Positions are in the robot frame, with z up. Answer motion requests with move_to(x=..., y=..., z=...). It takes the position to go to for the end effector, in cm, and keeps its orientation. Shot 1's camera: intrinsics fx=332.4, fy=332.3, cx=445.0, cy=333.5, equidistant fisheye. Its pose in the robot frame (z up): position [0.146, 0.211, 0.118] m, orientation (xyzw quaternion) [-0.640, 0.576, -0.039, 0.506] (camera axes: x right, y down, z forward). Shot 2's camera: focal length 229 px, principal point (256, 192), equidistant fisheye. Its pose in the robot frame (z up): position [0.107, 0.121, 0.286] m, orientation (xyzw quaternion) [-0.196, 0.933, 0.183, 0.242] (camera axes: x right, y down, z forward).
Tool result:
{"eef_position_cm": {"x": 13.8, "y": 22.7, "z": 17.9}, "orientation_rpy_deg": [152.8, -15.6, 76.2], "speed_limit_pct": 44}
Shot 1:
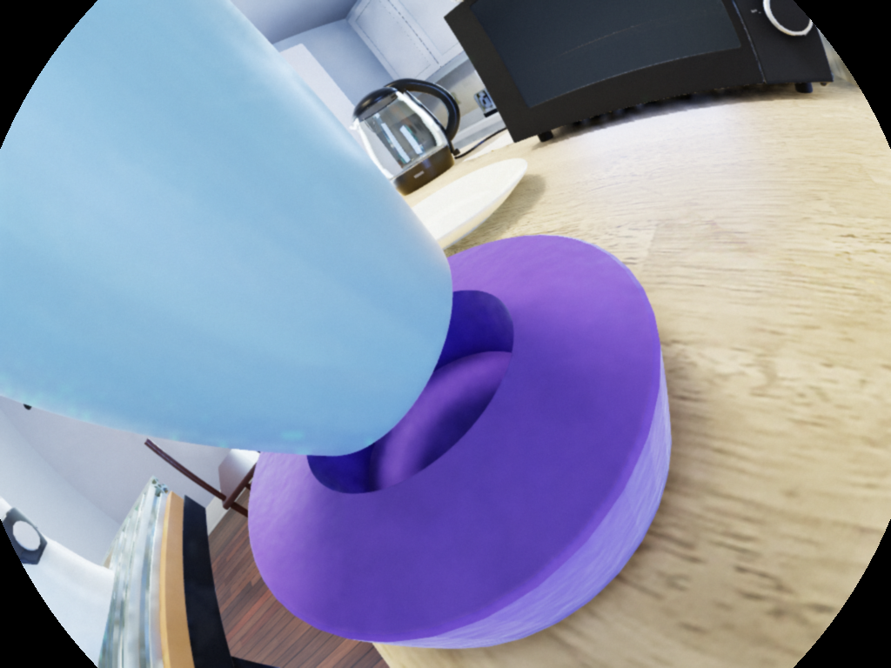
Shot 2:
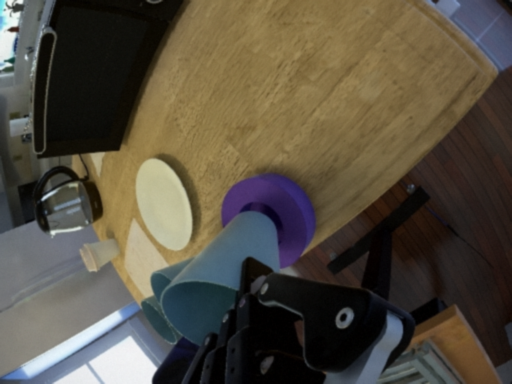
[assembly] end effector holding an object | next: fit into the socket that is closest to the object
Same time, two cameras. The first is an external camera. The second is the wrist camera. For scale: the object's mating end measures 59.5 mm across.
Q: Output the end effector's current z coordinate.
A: 17.9 cm
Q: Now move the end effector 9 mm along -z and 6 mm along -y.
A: move_to(x=13.8, y=22.1, z=17.0)
